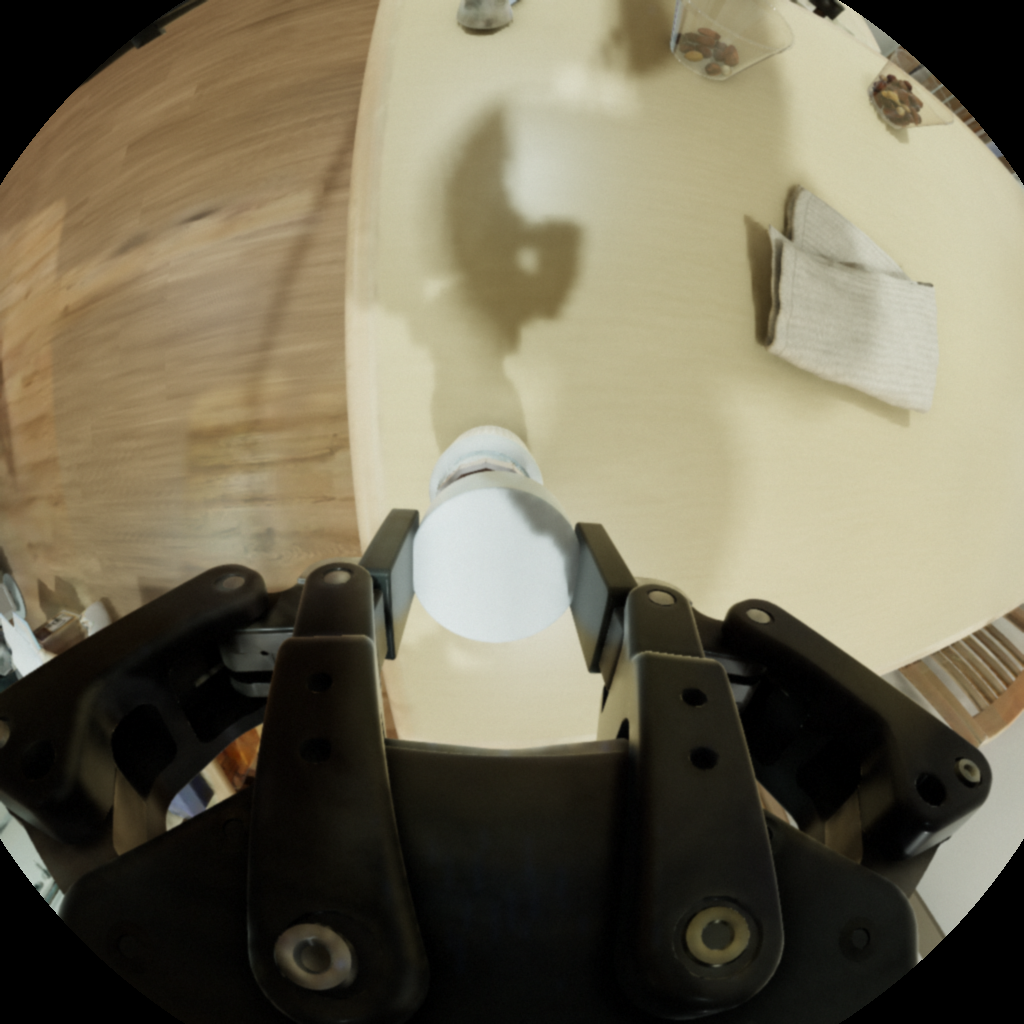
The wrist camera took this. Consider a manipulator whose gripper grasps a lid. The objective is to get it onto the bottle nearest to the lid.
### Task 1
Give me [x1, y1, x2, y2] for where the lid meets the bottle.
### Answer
[360, 370, 630, 640]
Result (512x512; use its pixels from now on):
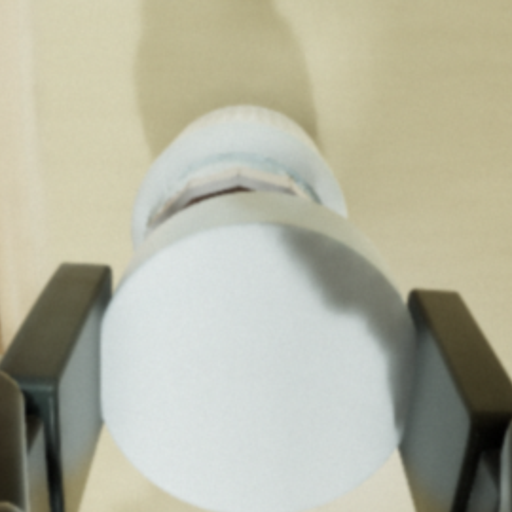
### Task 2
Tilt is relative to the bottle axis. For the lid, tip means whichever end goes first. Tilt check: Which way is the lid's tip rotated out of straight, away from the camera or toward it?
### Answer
The tip is rotated 3° toward the camera.
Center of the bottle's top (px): x=239, y=275
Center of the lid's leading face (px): x=257, y=334
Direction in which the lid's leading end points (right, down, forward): [-0.03, -0.32, 0.95]
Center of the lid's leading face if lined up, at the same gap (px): x=236, y=333
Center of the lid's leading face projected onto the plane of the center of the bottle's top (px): x=257, y=276
